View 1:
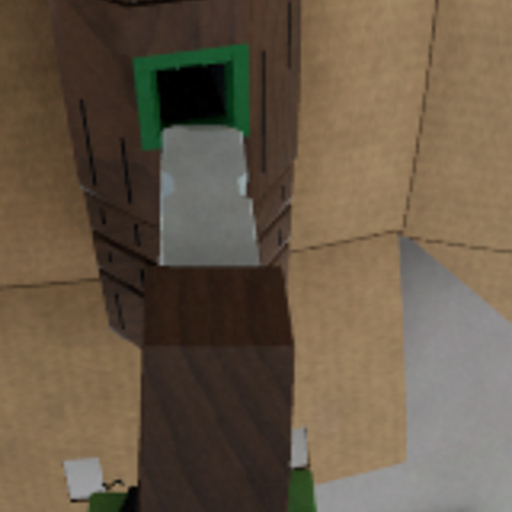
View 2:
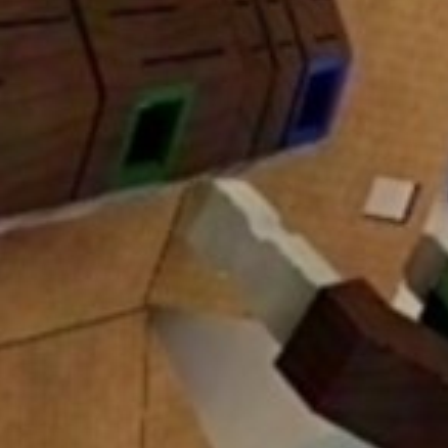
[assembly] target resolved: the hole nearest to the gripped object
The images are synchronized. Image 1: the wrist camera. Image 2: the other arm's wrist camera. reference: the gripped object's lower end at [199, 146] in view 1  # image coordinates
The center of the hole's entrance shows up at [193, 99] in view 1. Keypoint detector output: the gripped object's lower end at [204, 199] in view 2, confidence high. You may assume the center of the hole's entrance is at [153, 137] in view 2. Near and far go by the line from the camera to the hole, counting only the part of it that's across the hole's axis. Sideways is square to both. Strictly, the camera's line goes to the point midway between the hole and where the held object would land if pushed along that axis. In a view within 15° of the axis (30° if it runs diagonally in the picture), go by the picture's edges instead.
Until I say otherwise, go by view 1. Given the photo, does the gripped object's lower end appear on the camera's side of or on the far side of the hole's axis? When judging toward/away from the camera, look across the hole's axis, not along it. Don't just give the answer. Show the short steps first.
View 1: leading end at [199, 146], hole at [193, 99]
View 2: leading end at [204, 199], hole at [153, 137]
Let g be the gap along the axis, d the offset away from view 1's camera, and s the offset to the right in view 1
s ≈ -1.3 mm
In view 1 it looks 7.6 mm out along the axis: 0.57 g + 0.82 d + 0.01 s = 7.6
In view 2 it looks 15.1 mm out along the axis: 0.85 g + 0.44 d - 0.29 s = 15.1
Solving: g = 19.5 mm, d = -4.3 mm
Answer: Camera's side
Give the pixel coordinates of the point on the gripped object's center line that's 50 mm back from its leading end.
[213, 421]
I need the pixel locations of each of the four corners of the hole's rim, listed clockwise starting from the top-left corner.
[153, 72], [230, 62], [231, 124], [158, 134]
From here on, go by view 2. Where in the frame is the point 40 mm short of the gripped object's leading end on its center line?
[339, 342]
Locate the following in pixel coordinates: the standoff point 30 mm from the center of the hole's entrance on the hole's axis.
[256, 213]
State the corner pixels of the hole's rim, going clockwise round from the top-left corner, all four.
[142, 106], [182, 100], [162, 167], [121, 175]
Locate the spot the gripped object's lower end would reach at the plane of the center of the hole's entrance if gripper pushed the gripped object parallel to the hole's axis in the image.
[137, 150]
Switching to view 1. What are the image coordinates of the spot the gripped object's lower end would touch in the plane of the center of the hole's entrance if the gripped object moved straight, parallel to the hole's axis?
[181, 81]
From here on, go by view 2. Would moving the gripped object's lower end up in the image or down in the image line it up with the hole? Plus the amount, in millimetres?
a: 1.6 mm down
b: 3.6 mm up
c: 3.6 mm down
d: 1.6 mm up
b
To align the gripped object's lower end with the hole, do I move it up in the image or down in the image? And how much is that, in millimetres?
Up, 3.6 mm
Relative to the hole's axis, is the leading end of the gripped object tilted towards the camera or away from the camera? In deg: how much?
Towards, 3 deg
